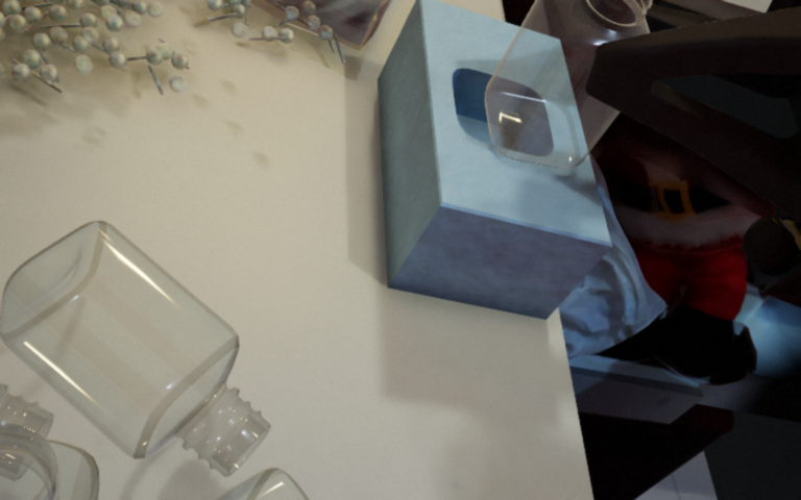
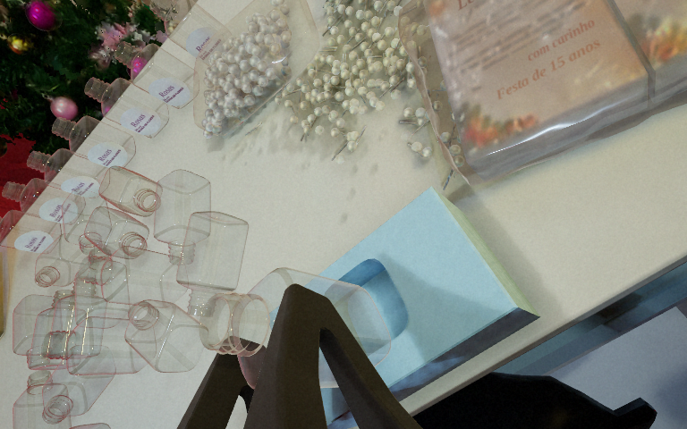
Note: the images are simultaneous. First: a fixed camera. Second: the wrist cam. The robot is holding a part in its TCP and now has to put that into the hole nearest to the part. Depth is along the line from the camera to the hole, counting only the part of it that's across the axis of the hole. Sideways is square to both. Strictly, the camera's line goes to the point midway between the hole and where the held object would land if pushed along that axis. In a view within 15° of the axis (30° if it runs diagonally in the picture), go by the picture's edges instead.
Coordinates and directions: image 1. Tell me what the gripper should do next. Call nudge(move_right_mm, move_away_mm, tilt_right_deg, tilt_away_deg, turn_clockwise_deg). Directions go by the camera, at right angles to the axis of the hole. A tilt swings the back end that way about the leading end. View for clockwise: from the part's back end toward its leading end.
nudge(-9.5, 2.5, 1, 5, 2)
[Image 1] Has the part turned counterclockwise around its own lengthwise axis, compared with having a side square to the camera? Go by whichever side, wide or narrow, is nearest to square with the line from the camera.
Yes
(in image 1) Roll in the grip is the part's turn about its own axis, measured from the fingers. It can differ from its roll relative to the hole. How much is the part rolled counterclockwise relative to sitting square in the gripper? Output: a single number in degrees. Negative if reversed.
3
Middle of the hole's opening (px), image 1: (502, 111)
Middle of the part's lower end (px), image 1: (529, 130)
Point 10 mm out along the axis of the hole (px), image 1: (518, 86)
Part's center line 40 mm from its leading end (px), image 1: (598, 26)
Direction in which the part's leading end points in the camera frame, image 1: [-0.32, 0.56, 0.77]
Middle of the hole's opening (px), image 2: (362, 308)
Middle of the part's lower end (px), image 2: (354, 335)
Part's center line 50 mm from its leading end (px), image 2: (243, 323)
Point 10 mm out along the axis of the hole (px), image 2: (347, 306)
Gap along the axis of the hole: 1 mm
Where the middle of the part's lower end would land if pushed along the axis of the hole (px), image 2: (356, 335)
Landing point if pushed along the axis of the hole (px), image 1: (527, 133)
